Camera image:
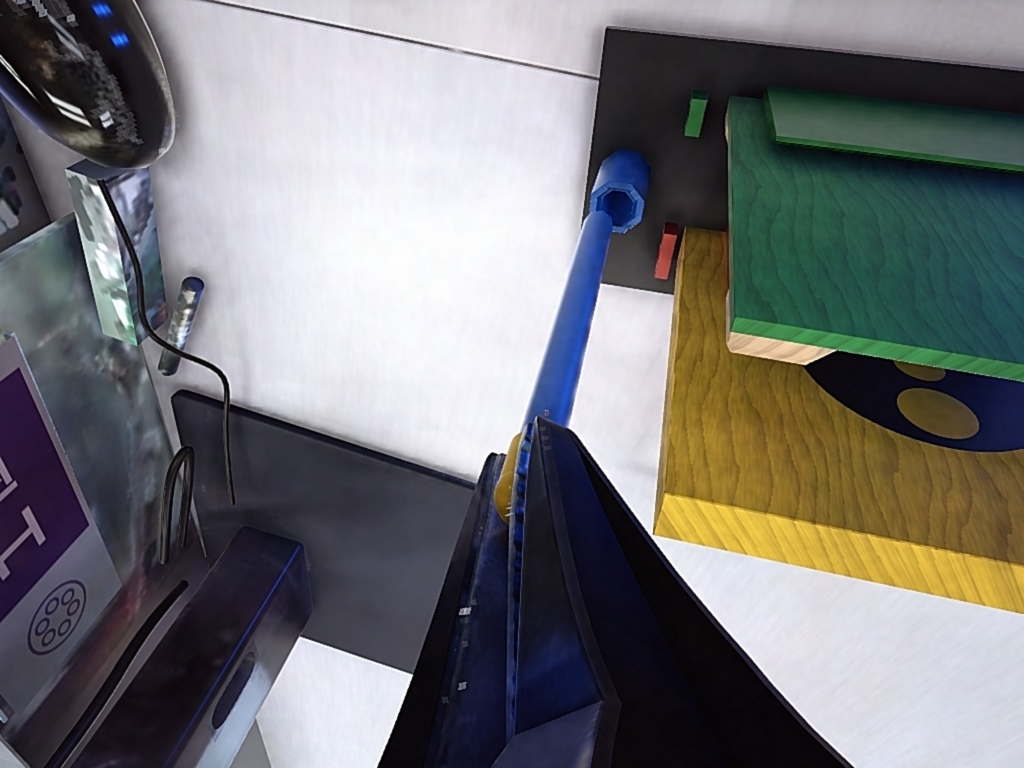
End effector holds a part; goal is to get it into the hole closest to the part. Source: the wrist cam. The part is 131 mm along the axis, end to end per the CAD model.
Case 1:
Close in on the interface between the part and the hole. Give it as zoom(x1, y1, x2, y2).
zoom(560, 170, 670, 280)
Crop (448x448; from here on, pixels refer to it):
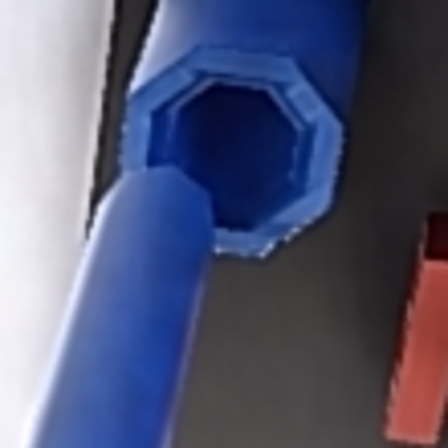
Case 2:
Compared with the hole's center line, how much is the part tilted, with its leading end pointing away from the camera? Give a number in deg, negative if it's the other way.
1
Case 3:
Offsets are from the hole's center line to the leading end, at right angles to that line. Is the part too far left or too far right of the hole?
left
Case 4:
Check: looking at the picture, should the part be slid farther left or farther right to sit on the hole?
Farther right
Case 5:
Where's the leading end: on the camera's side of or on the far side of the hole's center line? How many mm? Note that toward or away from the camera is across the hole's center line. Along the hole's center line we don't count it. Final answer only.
far side, 1.8 mm
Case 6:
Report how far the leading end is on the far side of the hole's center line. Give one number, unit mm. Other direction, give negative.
1.8
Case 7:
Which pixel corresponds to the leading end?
(160, 205)
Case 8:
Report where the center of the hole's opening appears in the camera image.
(229, 153)
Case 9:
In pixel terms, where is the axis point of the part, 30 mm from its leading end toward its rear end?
(116, 376)
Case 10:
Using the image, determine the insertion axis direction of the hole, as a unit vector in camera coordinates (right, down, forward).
[0.23, -0.62, 0.75]
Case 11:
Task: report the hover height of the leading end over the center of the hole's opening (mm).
8.9 mm
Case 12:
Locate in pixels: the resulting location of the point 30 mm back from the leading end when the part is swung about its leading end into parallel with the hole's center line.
(107, 382)
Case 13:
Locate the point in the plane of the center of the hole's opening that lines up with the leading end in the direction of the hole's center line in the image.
(174, 160)
